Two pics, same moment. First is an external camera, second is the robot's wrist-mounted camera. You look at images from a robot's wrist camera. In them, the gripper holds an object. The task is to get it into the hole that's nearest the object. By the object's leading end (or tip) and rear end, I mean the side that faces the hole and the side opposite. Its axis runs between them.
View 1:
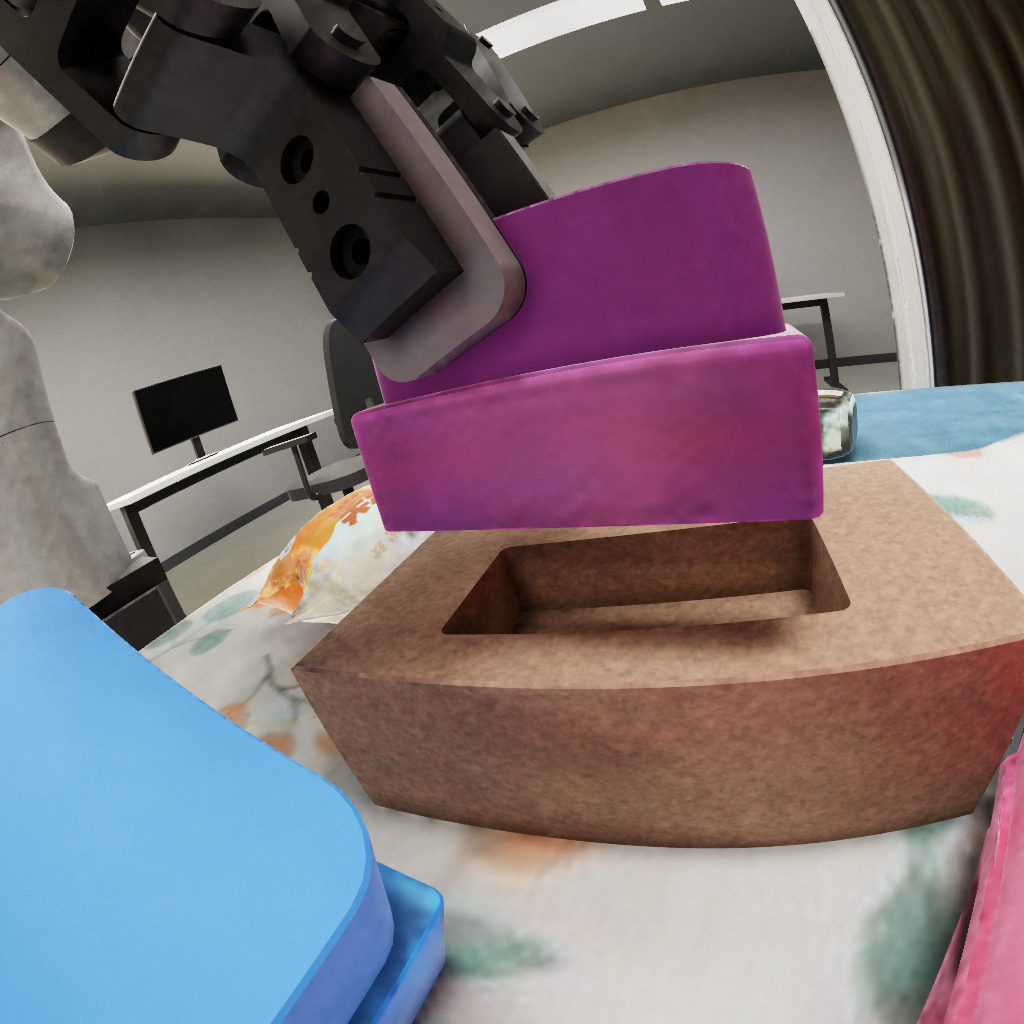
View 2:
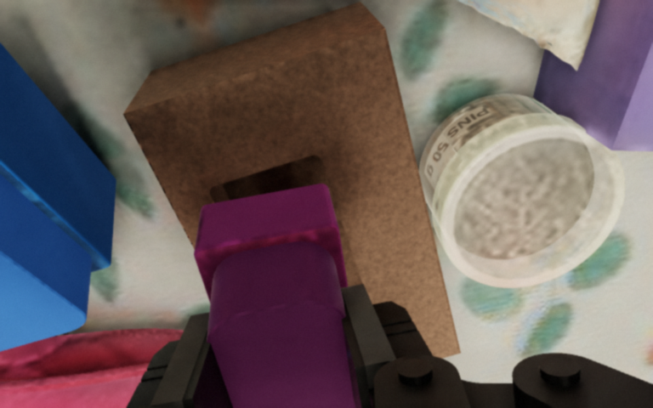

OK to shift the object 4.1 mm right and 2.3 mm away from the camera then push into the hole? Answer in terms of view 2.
Not yet. Roll the object 8 deg counterclockwise, as seen from its rear end. Then make that move, and slide it straight in.
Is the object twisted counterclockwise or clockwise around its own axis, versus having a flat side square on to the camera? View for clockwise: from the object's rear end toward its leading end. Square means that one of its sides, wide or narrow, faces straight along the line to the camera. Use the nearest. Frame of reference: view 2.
counterclockwise
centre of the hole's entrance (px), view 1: (642, 573)
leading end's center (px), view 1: (600, 485)
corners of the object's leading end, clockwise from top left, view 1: (380, 532), (480, 468), (805, 441), (825, 520)
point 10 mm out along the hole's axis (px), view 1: (632, 519)
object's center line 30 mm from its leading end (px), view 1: (557, 285)
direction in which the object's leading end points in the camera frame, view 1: [0.23, 0.92, 0.32]
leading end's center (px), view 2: (286, 292)
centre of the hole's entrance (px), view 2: (298, 259)
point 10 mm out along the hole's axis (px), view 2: (300, 280)
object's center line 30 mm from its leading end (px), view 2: (294, 378)
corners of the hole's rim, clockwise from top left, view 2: (207, 188), (318, 153), (374, 319), (282, 346)
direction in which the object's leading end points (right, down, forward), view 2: [-0.12, -0.51, 0.85]
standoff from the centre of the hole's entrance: 17.6 mm
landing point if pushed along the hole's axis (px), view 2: (284, 254)
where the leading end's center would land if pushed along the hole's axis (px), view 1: (620, 585)
